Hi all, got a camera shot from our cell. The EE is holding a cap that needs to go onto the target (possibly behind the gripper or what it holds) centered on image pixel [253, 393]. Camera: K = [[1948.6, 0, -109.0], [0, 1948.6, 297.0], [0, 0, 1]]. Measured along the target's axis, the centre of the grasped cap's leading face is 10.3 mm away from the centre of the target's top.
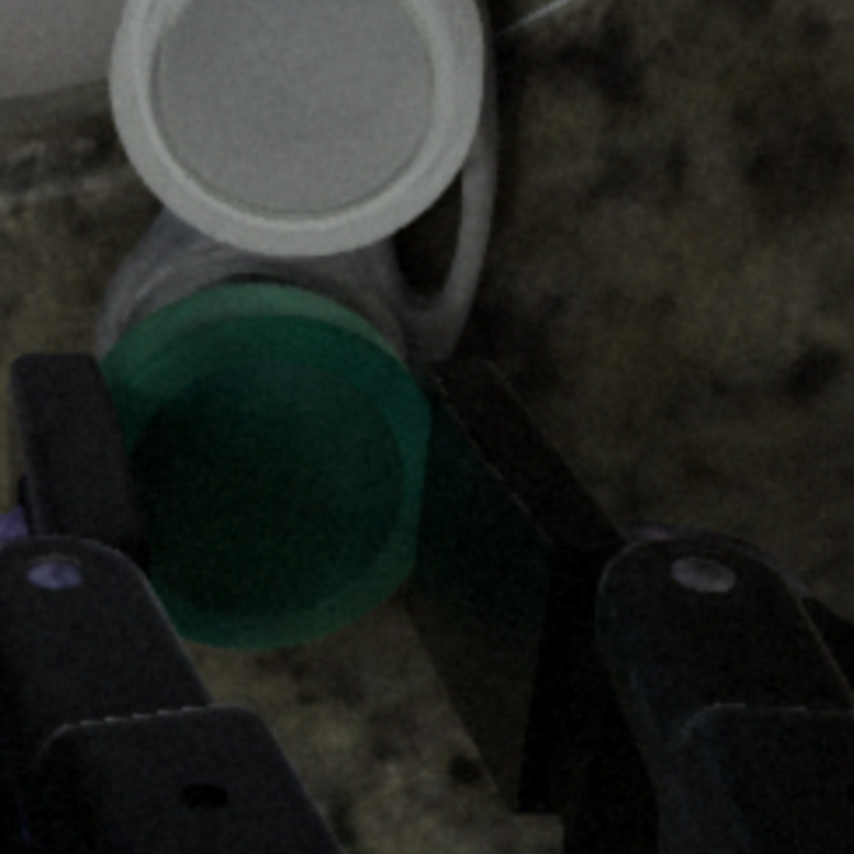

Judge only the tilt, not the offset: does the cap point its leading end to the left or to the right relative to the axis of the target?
Left
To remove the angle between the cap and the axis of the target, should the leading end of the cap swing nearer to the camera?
Yes
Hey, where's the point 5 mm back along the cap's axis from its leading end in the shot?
(253, 471)
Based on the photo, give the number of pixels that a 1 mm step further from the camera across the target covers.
9.3
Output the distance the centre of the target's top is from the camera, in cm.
18.3 cm
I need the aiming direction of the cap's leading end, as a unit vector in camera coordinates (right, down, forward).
[-0.01, -0.33, 0.94]
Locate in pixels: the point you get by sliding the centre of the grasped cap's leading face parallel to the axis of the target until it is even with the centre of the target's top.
(257, 390)
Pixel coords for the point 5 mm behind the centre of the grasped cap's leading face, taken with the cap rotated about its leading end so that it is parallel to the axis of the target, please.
(235, 477)
